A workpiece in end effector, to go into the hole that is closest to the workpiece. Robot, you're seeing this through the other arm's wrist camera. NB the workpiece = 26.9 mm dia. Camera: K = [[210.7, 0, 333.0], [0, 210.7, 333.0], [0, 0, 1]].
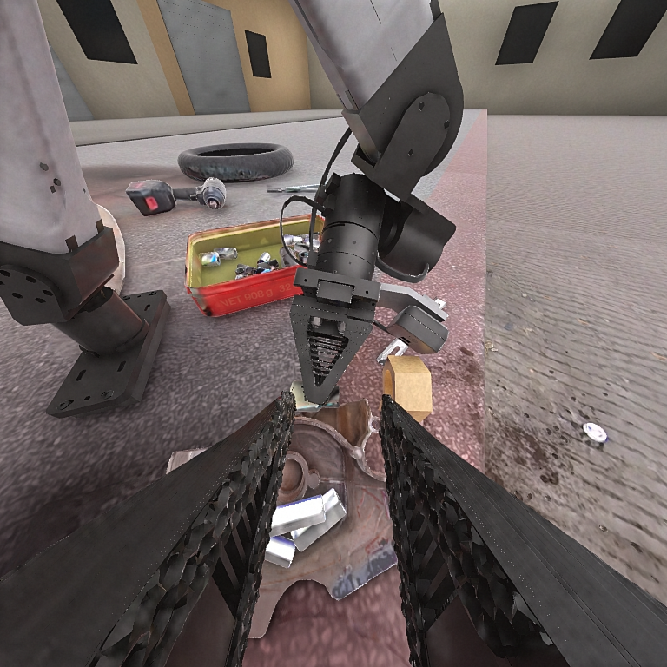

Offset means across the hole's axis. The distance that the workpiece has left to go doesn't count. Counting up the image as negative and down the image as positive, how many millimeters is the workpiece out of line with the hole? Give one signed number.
+9.2 mm

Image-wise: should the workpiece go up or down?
Up
